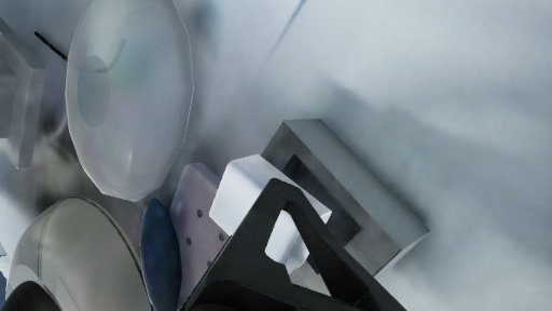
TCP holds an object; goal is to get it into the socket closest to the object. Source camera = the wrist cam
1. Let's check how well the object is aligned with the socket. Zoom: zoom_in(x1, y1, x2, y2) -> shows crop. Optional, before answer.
zoom_in(170, 90, 380, 300)
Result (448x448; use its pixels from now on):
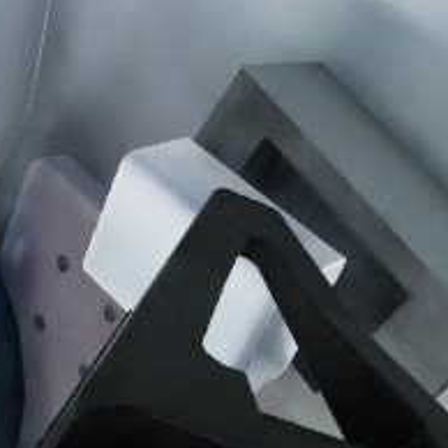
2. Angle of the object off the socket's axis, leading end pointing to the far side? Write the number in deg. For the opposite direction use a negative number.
0.8
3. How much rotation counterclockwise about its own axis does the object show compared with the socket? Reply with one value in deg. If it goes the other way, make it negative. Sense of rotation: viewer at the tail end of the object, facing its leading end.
9.8
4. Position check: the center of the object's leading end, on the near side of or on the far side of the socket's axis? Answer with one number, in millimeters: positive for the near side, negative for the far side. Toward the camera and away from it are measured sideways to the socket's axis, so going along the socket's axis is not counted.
-9.8
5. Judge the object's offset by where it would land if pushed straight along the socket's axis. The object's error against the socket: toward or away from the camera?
Away
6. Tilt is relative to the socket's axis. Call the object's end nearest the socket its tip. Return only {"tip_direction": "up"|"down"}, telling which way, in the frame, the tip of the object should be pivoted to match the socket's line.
{"tip_direction": "down"}
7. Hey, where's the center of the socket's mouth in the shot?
(291, 263)
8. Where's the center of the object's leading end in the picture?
(237, 250)
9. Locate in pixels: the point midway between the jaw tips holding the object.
(202, 258)
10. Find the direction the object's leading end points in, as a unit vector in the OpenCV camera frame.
[0.60, -0.17, 0.78]
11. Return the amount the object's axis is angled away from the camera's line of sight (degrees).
40.1°
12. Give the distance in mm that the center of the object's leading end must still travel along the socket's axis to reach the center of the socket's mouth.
4.3 mm
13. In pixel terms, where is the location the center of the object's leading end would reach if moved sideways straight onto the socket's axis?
(279, 267)
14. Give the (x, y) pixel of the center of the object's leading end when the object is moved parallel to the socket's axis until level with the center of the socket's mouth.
(249, 247)
